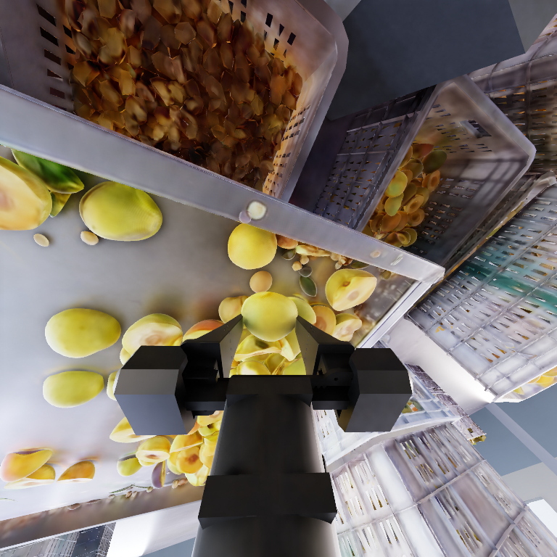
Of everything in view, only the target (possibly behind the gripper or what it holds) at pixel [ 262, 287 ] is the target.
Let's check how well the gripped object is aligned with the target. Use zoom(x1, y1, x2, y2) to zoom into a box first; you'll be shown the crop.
zoom(230, 270, 330, 370)
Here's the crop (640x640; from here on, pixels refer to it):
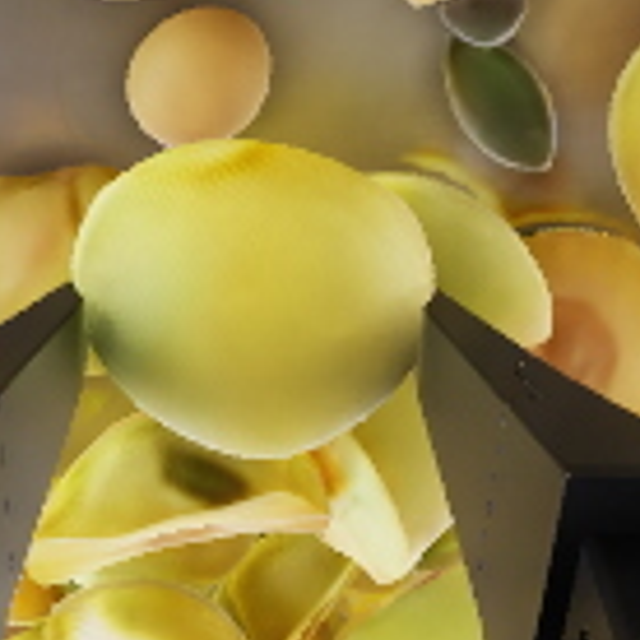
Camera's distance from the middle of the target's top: 23.7 cm
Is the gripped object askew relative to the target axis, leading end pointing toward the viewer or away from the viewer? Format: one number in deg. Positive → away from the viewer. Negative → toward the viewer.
10.1
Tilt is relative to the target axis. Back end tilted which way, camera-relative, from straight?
Toward the camera.
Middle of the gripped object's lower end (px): x=251, y=278
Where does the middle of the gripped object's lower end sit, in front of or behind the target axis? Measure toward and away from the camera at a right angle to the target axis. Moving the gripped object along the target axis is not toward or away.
Behind
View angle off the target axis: 37.5°
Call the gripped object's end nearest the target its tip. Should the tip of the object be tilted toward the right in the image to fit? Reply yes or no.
no
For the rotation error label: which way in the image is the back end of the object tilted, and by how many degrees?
Left, 9.7°
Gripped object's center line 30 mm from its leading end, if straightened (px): x=288, y=410
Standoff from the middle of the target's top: 41.7 mm
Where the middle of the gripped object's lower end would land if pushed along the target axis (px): x=213, y=138
